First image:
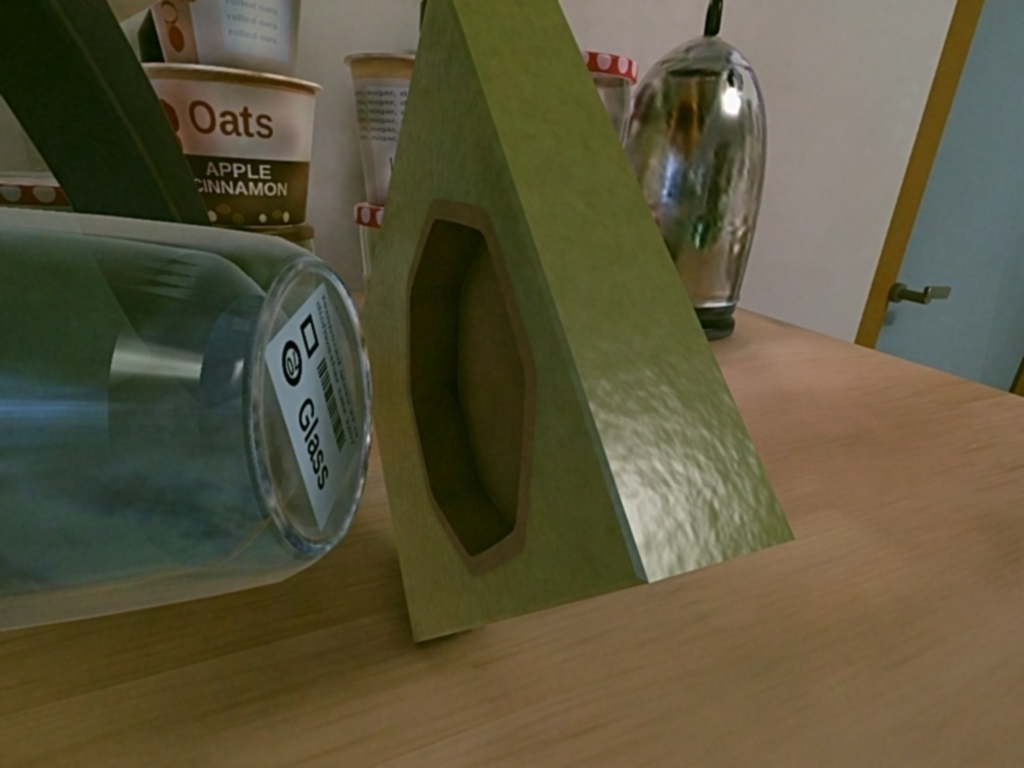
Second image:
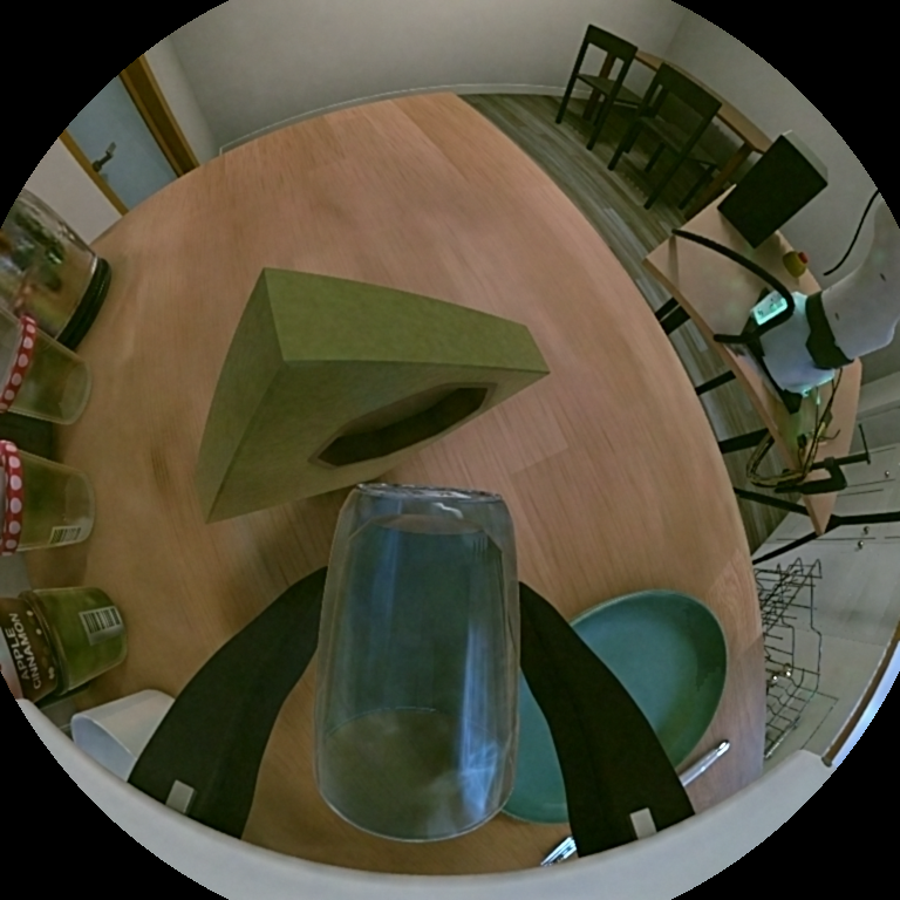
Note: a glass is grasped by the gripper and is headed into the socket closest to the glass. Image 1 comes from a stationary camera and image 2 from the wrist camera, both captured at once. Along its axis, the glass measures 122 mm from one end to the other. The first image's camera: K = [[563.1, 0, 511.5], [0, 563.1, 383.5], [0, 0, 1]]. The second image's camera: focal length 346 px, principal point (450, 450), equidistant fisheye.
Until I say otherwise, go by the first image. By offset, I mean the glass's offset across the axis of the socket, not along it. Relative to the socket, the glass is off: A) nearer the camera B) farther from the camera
B

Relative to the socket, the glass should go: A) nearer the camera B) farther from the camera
A

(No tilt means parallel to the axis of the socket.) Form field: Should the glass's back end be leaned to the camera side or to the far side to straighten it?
The back end should be leaned 27° to the camera side.

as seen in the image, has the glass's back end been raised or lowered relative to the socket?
it's been raised.

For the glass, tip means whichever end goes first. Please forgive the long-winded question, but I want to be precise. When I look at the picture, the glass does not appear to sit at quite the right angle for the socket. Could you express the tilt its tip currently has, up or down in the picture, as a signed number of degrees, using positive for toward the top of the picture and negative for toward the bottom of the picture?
-3°

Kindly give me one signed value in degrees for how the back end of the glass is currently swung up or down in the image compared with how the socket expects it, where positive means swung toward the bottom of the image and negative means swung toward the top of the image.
-3°
